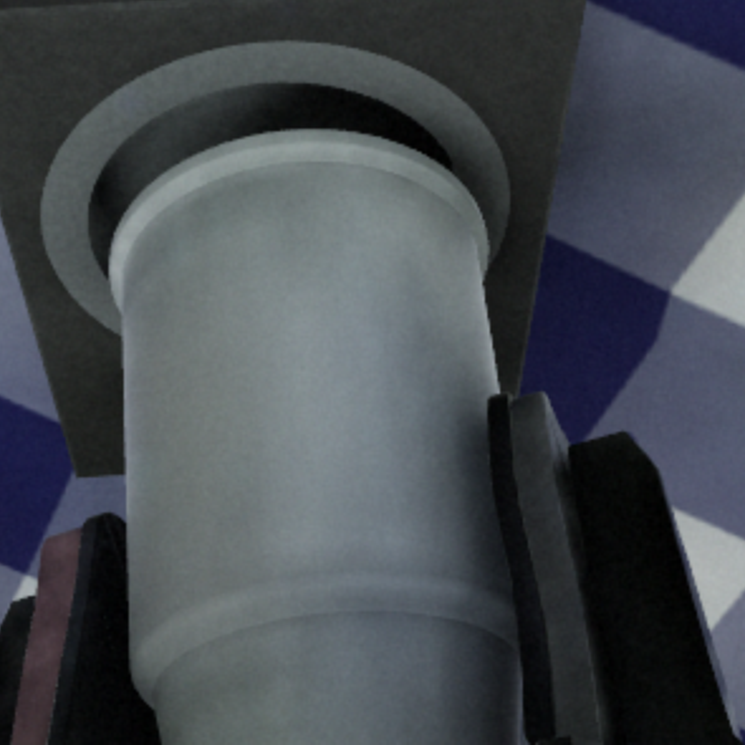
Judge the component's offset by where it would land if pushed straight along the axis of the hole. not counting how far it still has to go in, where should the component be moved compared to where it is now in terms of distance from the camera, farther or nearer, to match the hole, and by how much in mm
farther, 1 mm

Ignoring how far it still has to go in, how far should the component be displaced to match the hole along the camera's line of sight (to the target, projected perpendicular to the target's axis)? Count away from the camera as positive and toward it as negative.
+1 mm

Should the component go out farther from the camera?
Yes

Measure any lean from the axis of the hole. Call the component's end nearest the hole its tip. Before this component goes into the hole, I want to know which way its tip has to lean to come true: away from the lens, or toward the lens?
Away from the lens

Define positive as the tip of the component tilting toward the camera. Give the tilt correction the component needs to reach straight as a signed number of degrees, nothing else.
-2.9

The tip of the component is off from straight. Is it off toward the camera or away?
toward

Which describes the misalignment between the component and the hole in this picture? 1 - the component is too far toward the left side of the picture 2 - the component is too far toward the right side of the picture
2

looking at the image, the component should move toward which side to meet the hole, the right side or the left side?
the left side
